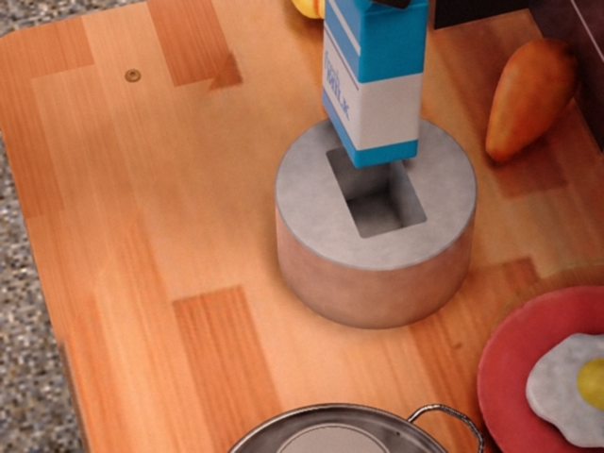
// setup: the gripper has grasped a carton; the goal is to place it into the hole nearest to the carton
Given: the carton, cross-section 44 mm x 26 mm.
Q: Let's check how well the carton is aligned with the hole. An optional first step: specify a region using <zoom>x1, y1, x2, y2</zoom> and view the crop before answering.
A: <zoom>240, 0, 580, 340</zoom>
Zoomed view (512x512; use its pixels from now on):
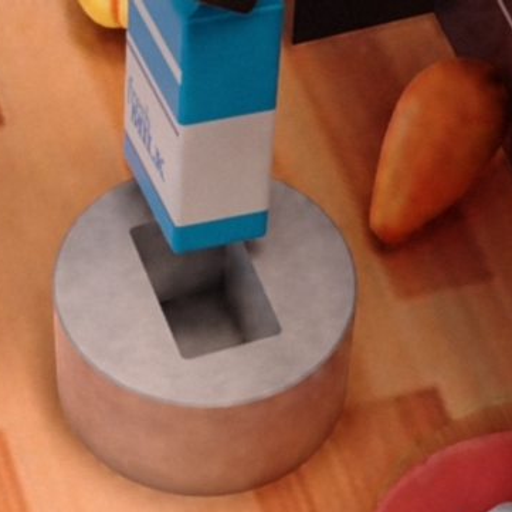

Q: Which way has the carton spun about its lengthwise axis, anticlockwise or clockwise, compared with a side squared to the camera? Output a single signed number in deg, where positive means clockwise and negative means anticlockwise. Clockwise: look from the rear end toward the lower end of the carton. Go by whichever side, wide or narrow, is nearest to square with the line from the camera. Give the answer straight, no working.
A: -21

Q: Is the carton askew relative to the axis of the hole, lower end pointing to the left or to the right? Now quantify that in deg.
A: left, 1 deg

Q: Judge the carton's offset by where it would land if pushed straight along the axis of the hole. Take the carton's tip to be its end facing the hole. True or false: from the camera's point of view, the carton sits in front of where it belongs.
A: False

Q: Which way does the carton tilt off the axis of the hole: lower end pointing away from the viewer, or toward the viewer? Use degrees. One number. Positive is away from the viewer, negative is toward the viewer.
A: -12

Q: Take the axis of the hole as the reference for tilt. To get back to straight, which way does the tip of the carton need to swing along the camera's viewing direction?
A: Away from the camera
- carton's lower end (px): (193, 196)
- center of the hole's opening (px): (204, 280)
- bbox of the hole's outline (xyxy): [127, 202, 284, 361]
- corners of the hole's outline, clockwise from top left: (127, 228), (225, 202), (284, 333), (182, 361)
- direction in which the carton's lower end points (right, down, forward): [-0.01, 0.74, 0.68]
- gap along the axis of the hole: 6 mm
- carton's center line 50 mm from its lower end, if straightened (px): (196, 68)
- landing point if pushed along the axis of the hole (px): (193, 210)
